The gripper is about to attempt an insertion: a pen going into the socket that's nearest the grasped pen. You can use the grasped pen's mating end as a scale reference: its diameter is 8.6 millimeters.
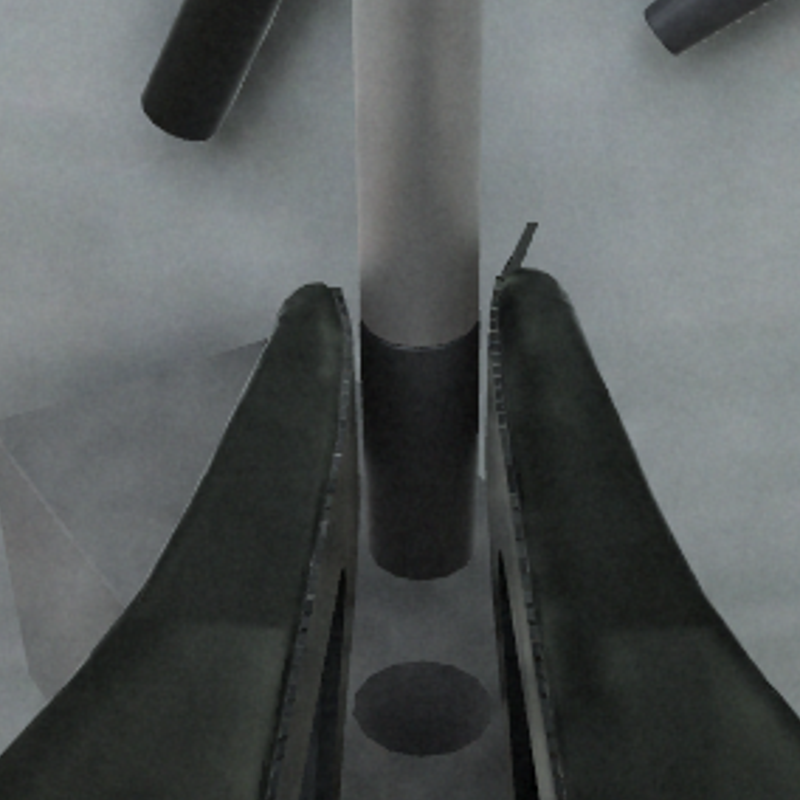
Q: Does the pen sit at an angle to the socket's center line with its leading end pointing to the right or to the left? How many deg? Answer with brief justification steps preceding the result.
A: Leading end at (422, 545)
30 mm back along its center line: (419, 240)
If it were straight, that would be at (426, 228)
The difference has a component of 6.6 px to the left
At about 14.66 px/mm, that's 6.6 / 14.66 = 0.5 mm
Its rear end leans asin(0.5 / 30) = 1° that way, so its leading end points to the right
=> right, 1°
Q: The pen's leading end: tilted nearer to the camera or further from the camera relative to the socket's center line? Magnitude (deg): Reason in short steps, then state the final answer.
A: If it were straight, the pen would be seen about 48° from end-on
It's seen about 45° from end-on
Its rear end leans 48 - 45 = 3° nearer to the camera, so its leading end points further from the camera
=> further, 3°
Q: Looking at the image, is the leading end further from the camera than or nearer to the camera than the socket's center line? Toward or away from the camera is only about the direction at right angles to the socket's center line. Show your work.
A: Leading end at (422, 545), socket at (422, 707)
Gap along the axis ≈ 15.8 mm
Pushed straight in, it lands at (420, 674)
Its miss has a component of 32.6 px further from the camera
Scale that way ≈ 8.26 px/mm
Offset = 32.6 / 8.26 = 3.9 mm
=> further
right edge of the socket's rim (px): (493, 707)
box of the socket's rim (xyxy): [353, 661, 492, 755]
